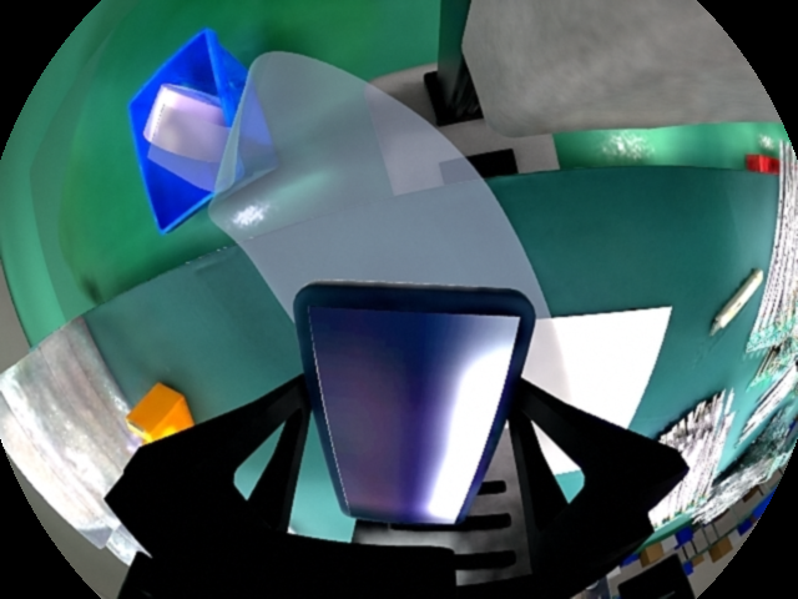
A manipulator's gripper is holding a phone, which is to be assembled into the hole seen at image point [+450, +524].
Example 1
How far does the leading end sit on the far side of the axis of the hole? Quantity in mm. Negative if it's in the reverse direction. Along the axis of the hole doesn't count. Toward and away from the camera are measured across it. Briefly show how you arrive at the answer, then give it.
Leading end at (402,519), hole at (450,524)
Gap along the axis ≈ 4.0 mm
Pushed straight in, it lands at (402,521)
Its miss has a component of 3.4 px away from the camera
Scale that way ≈ 1.22 px/mm
Offset = 3.4 / 1.22 = 2.8 mm
So: 2.8
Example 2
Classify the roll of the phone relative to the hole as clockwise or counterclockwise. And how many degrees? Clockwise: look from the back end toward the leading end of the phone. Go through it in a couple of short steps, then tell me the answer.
Across its leading end, its midline runs from (350,513) to (455,521)
Matched to the hole, that would run from (350,513) to (455,522)
So it's rolled about 1° counterclockwise
So: counterclockwise, 1 deg
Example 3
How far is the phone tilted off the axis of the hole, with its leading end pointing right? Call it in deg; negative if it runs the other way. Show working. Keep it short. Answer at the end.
Leading end at (402,519)
50 mm back along its center line: (404,487)
If it were straight, that would be at (396,485)
The difference has a component of 7.7 px right
At about 1.79 px/mm, that's 7.7 / 1.79 = 4.3 mm
Its back end leans asin(4.3 / 50) = 5° that way, so its leading end points left
So: -5
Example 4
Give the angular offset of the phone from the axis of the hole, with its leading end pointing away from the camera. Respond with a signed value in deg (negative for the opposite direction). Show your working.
If it were straight, the phone would be seen about 24° from end-on
It's seen about 23° from end-on
Its back end leans 24 - 23 = 1° towards the camera, so its leading end points away from the camera
So: 1
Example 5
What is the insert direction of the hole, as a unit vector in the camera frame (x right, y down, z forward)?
[0.07, 0.92, 0.39]
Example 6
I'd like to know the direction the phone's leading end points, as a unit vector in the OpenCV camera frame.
[-0.01, 0.91, 0.40]
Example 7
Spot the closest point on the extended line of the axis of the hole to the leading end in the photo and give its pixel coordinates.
(450,521)
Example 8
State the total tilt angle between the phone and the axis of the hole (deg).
5 deg
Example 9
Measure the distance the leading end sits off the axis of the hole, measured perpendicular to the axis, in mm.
32.7 mm
